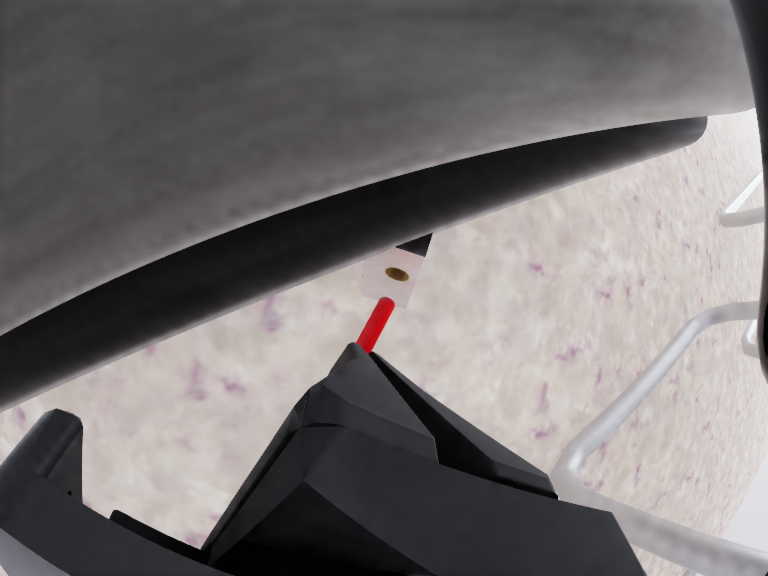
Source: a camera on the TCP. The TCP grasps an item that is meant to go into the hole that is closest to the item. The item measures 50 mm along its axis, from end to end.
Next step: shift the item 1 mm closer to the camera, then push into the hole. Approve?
Not yet. That move goes the wrong way. Swing the item's rear end 8° right and 8° closer to the camera, pivoting on its leading end. Move the item 1 mm farther from the camera. Then guide it straight in.
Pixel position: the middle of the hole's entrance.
(397, 274)
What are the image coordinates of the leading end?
(389, 298)
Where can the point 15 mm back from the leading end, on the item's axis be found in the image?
(370, 335)
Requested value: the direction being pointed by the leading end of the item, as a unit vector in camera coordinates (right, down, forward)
[0.46, -0.84, 0.31]
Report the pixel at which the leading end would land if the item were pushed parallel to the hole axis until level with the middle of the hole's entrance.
(398, 273)
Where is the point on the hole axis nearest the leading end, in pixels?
(388, 299)
